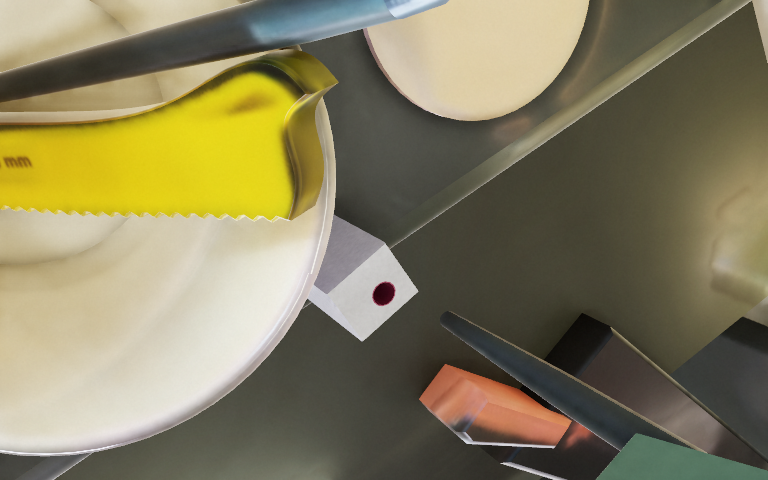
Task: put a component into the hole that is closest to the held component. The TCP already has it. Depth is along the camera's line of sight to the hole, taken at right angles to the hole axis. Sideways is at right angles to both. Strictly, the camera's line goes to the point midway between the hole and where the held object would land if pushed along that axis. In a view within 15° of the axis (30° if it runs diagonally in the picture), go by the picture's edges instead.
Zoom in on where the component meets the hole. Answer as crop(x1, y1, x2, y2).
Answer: crop(340, 220, 520, 400)
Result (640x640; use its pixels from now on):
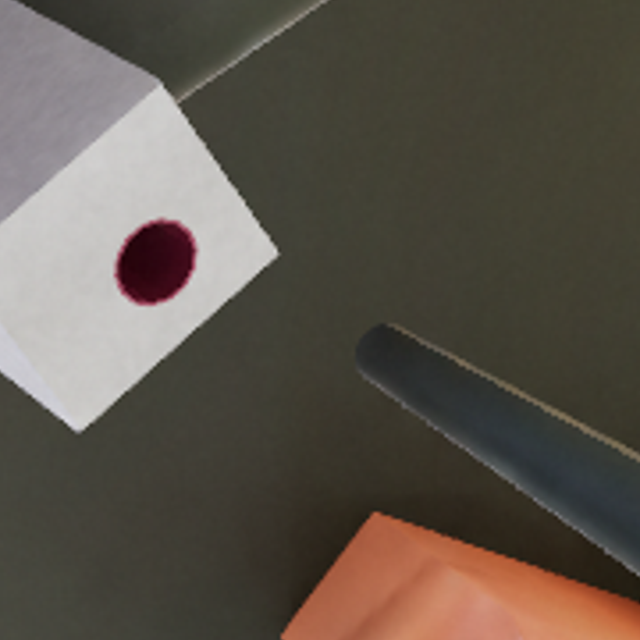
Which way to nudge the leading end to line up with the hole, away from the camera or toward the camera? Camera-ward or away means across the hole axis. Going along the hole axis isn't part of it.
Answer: Toward
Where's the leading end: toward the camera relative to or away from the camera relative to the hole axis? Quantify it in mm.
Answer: 3.0 mm away
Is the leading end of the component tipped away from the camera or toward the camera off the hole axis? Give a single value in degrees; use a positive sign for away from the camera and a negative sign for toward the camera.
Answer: 4
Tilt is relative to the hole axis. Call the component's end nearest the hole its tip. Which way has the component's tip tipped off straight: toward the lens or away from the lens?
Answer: Away from the lens, by 4°.
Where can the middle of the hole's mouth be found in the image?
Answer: (156, 262)
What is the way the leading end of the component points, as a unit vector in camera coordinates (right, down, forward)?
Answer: [-0.40, -0.21, 0.89]
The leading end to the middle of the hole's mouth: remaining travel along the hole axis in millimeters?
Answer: 23.6 mm
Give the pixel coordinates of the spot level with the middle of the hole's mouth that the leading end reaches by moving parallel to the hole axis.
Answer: (208, 244)
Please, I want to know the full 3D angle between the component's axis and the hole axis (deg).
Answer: 4
